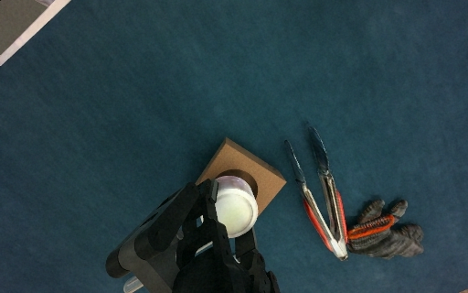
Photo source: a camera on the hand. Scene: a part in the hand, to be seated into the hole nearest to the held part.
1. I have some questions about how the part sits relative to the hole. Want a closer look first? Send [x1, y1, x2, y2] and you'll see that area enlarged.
[170, 150, 280, 260]
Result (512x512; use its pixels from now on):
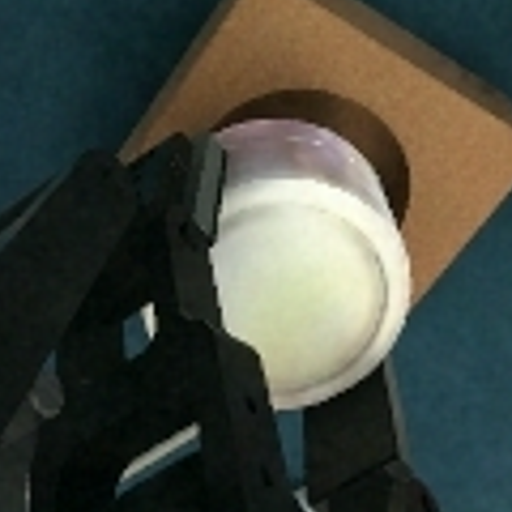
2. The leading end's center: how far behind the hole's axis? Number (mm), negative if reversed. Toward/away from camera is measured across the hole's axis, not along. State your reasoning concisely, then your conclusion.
Leading end at x=271, y=223, hole at x=299, y=191
Gap along the axis ≈ 10.4 mm
Pushed straight in, it lands at x=271, y=200
Its miss has a component of 8.8 px away from the viewer
Scale that way ≈ 3.25 px/mm
Offset = 8.8 / 3.25 = 2.7 mm
Final answer: 2.7
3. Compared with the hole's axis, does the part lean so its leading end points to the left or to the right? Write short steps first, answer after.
Leading end at x=271, y=223
30 mm back along its center line: x=278, y=298
If it were straight, that would be at x=270, y=303
The difference has a component of 8.3 px to the right
At about 4.57 px/mm, that's 8.3 / 4.57 = 1.8 mm
Its tail end leans asin(1.8 / 30) = 3° that way, so its leading end points to the left
Final answer: Left
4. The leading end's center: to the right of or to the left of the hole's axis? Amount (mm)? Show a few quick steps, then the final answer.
Leading end at x=271, y=223, hole at x=299, y=191
Gap along the axis ≈ 10.4 mm
Pushed straight in, it lands at x=271, y=200
Its miss has a component of 28.4 px to the left
Scale that way ≈ 3.69 px/mm
Offset = 28.4 / 3.69 = 7.7 mm
Final answer: 7.7 mm left
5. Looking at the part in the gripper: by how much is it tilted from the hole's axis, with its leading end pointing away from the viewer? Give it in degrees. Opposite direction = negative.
2
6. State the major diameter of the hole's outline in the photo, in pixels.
222
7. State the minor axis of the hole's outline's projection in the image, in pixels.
195
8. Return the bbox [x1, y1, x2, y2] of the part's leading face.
[155, 117, 383, 322]
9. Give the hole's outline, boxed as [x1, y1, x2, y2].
[188, 88, 410, 285]
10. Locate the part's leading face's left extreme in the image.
x=156, y=230
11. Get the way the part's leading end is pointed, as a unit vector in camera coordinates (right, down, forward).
[-0.09, -0.23, 0.97]
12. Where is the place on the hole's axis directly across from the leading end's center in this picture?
x=301, y=213
